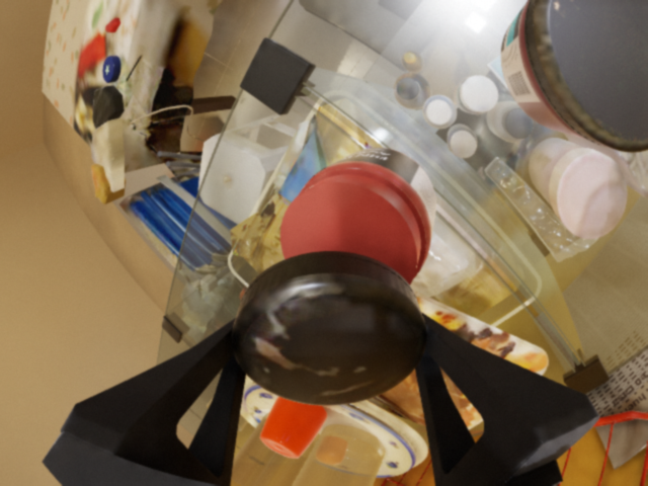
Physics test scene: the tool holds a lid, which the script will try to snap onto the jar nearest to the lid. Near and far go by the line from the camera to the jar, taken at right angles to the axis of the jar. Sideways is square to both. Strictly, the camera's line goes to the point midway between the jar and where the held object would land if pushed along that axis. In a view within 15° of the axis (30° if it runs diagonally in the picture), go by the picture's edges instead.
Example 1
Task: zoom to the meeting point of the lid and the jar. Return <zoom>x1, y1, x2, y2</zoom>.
<zoom>140, 80, 490, 430</zoom>
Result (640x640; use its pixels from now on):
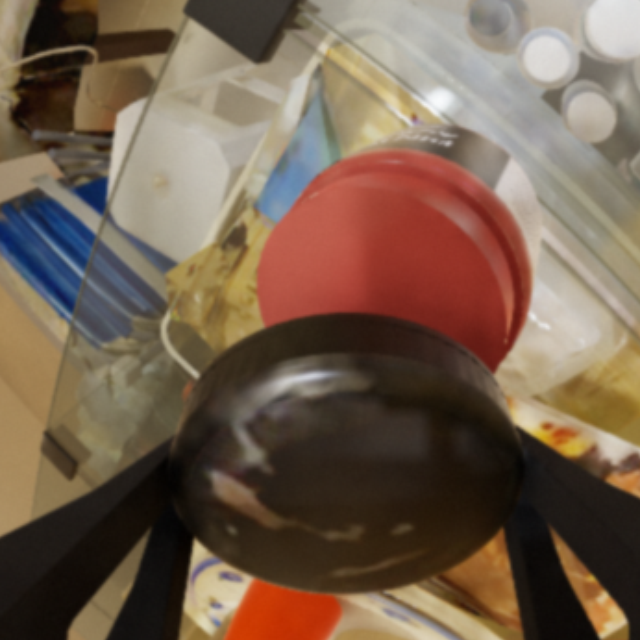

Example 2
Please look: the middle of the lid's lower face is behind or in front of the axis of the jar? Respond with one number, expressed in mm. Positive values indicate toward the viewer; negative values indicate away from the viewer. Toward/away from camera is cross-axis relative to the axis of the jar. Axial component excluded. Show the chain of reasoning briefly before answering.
Leading end at [345, 457], jar at [372, 317]
Gap along the axis ≈ 26.2 mm
Pushed straight on, it lands at [387, 386]
Its miss has a component of 49.7 px away from the viewer
Scale that way ≈ 3.35 px/mm
Offset = 49.7 / 3.35 = 14.8 mm
=> -14.8

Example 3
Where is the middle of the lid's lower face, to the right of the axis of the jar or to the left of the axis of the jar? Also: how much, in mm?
Right, 11.6 mm

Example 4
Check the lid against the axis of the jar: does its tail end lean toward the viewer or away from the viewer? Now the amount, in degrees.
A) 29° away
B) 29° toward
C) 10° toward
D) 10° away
C

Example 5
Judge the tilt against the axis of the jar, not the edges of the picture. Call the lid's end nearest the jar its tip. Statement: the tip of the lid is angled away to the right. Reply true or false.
false

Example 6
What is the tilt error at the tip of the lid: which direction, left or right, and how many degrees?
Left, 21°
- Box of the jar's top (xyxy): [256, 186, 506, 424]
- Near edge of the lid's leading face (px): [423, 324]
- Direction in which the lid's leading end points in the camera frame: [0.00, -0.47, 0.88]
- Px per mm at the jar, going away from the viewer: 3.6
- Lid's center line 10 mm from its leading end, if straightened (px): [325, 490]
